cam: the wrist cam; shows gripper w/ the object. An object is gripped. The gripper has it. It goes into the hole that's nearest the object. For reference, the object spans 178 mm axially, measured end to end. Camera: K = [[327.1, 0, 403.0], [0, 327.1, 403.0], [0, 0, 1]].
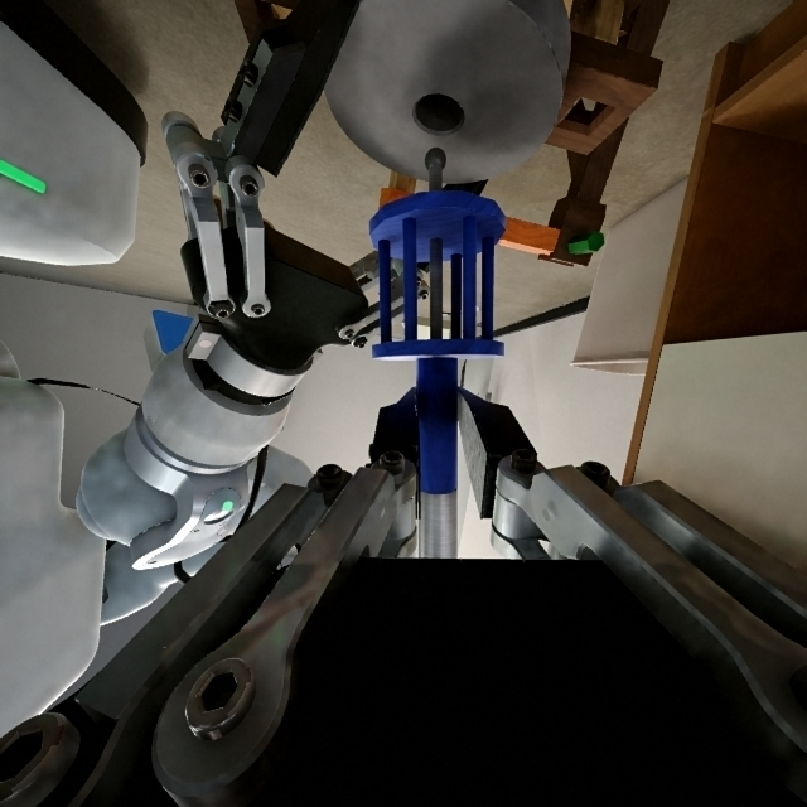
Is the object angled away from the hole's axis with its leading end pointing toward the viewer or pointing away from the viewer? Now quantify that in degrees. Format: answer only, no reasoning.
0 deg
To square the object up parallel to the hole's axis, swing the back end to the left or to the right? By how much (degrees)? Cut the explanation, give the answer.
Left, 10 deg
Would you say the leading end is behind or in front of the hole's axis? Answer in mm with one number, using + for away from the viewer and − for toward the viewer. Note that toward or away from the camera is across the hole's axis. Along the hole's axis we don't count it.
4
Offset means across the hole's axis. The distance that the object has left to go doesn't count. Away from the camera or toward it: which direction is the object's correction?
Toward the camera.
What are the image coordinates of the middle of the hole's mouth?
(438, 116)
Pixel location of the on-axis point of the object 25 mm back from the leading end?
(435, 220)
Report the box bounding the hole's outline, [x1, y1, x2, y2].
[413, 95, 463, 134]
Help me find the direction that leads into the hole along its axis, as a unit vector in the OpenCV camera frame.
[0.16, -0.98, -0.09]
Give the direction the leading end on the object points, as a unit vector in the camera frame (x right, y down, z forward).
[-0.02, -1.00, -0.10]
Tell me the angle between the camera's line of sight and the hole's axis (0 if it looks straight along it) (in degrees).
54 deg
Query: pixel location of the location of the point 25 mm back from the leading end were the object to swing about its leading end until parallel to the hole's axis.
(424, 219)
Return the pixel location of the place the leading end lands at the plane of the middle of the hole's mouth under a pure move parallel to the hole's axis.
(439, 125)
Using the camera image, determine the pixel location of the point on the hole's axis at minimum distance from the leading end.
(434, 140)
